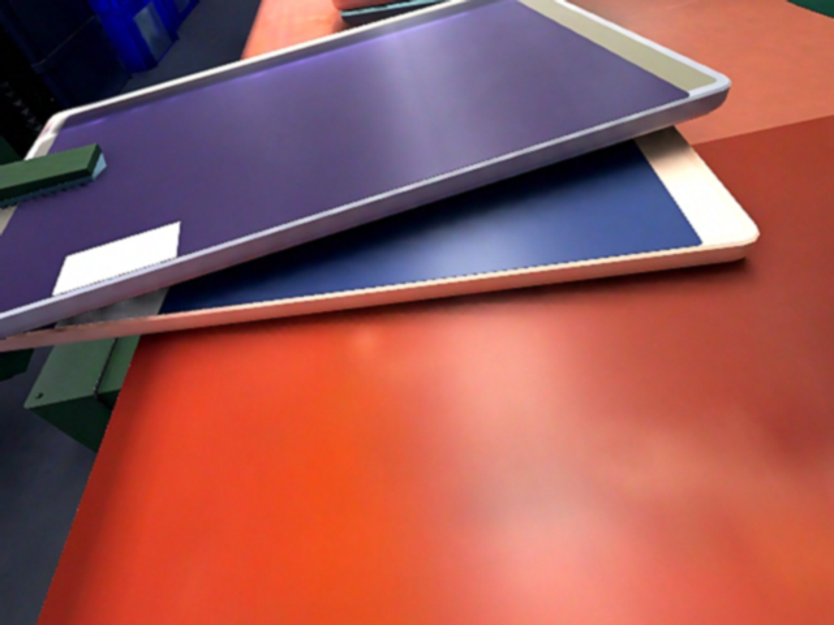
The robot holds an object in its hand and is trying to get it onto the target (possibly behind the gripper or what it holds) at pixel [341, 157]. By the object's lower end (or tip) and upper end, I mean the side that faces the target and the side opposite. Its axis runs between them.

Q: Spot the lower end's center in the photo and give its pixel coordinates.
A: (323, 125)
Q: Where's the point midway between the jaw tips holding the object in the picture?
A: (108, 180)
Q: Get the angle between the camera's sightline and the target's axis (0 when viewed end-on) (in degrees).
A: 62°
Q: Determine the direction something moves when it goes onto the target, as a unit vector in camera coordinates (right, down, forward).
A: [0.16, 0.66, 0.74]
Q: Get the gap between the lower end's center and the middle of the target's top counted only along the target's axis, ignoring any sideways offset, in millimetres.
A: 9.5 mm
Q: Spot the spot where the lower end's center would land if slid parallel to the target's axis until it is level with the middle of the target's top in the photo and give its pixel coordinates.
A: (329, 143)
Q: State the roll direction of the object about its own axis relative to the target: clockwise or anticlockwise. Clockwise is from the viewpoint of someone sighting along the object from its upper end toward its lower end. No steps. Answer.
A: Anticlockwise
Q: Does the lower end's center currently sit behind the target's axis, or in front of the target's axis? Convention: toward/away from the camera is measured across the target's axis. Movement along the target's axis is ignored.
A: Behind
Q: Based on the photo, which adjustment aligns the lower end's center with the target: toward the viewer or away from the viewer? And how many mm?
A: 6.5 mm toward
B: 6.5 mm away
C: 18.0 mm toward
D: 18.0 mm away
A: C
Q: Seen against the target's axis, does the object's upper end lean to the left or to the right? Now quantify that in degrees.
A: 0°
